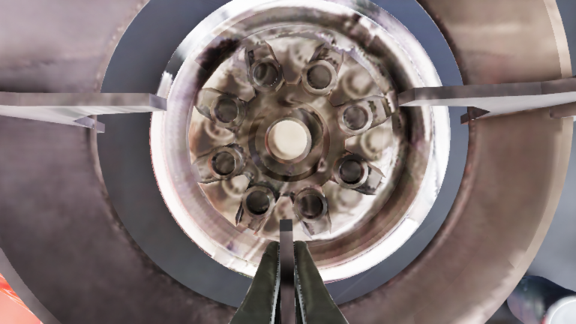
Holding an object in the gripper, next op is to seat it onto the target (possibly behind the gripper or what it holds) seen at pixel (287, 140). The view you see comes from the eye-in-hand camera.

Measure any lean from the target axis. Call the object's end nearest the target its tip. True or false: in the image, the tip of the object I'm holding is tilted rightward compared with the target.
False
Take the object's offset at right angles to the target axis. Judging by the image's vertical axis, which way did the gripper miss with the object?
Up
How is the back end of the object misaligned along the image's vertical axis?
Tilted up
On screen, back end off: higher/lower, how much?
Higher, 5°
